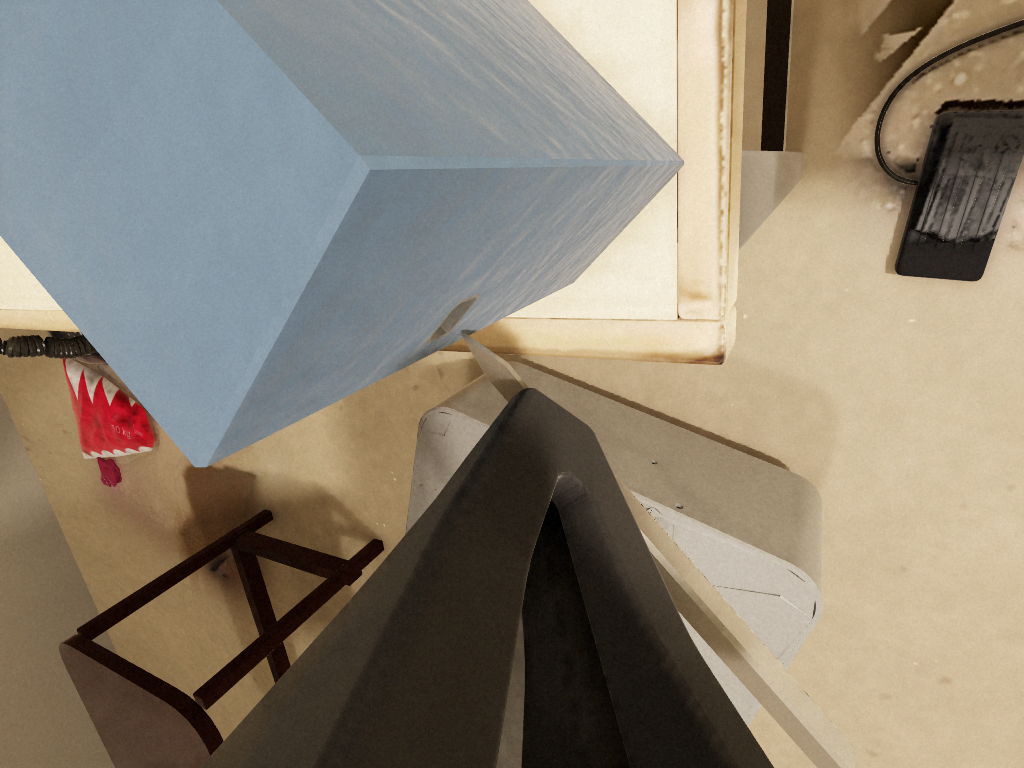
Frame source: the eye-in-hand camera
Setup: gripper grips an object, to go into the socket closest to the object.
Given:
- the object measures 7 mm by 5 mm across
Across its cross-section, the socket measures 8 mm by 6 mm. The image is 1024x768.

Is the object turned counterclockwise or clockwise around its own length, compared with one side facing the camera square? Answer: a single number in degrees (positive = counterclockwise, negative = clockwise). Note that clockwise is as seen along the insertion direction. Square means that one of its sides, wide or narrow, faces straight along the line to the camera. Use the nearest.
-36

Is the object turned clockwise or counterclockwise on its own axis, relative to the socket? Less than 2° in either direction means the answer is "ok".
Counterclockwise

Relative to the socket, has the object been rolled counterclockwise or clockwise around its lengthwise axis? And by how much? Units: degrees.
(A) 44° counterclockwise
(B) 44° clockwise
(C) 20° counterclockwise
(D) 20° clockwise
C

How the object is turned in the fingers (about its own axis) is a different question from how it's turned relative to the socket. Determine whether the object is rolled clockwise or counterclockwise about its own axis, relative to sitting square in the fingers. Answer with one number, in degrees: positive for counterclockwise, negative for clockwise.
19

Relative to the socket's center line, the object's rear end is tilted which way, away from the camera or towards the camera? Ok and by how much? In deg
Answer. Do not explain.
Away, 10°

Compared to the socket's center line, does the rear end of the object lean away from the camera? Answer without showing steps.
Yes

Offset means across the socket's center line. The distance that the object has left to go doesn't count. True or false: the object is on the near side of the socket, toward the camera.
False
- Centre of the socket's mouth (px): (453, 318)
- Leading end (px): (463, 334)
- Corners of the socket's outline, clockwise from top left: (456, 304), (479, 295), (449, 331), (427, 342)
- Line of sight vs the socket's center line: 77°
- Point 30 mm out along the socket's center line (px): (596, 475)
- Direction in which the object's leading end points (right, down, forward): [-0.66, -0.75, -0.10]
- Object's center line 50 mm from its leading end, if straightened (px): (683, 576)
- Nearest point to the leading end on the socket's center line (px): (457, 324)
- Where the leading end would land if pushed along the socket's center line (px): (458, 329)
